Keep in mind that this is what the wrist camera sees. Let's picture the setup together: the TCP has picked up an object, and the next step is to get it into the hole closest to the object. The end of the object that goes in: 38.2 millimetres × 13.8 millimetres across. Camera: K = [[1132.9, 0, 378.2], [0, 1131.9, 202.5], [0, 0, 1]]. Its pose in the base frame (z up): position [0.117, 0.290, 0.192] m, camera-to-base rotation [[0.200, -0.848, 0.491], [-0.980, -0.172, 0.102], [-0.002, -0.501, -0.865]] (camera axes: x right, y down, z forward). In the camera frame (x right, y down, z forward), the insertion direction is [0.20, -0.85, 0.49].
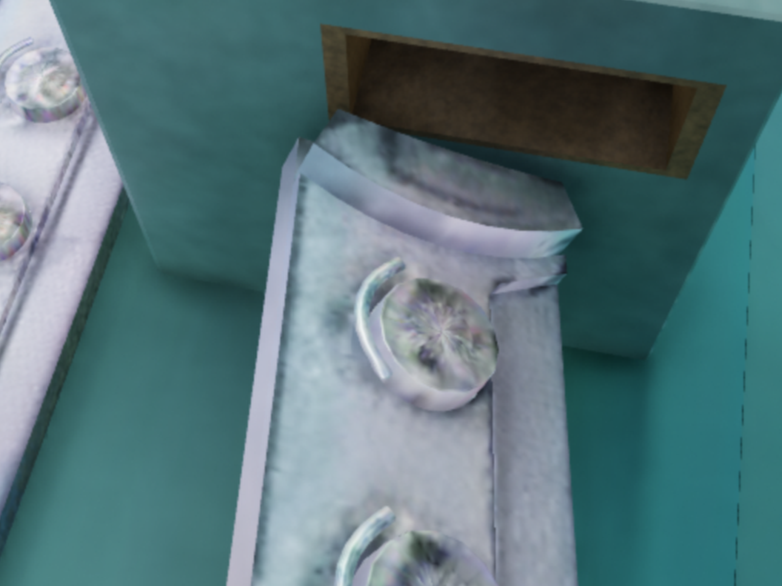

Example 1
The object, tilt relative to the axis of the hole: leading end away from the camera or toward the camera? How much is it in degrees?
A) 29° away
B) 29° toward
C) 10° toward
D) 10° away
D
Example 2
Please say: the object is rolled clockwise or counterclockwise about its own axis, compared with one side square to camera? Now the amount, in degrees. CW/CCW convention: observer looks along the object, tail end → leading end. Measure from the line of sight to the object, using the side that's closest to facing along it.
clockwise, 24°
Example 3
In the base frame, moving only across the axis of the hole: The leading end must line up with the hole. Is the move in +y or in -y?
-y
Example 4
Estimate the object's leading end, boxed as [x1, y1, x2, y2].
[282, 113, 561, 241]
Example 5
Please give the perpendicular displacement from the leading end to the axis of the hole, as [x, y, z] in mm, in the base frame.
[0.0, -9.1, 11.9]
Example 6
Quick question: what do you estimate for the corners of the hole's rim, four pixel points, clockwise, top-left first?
(345, 34), (697, 88), (665, 170), (350, 119)
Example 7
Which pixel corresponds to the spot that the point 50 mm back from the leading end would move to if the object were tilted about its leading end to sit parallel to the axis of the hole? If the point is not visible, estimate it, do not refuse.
(354, 541)
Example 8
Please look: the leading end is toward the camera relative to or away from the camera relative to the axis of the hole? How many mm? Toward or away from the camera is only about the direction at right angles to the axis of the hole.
away, 12.2 mm
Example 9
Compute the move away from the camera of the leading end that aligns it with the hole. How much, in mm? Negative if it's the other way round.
-12.2
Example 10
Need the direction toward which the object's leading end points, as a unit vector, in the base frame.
[0.97, 0.15, -0.17]
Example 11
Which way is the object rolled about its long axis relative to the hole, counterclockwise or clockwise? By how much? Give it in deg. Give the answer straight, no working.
clockwise, 23°
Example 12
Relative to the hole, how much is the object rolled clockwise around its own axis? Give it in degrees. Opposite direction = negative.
23
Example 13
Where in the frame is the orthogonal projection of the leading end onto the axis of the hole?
(505, 140)
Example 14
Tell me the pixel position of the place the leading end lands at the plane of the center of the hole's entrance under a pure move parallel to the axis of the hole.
(438, 143)
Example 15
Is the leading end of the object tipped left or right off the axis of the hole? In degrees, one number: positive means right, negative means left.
-9
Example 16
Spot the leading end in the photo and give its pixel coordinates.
(431, 177)
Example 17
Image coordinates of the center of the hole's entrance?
(511, 105)
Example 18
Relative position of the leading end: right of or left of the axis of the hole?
left
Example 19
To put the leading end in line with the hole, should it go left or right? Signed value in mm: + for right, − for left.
8.6
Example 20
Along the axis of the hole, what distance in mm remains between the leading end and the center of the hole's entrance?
5.5 mm
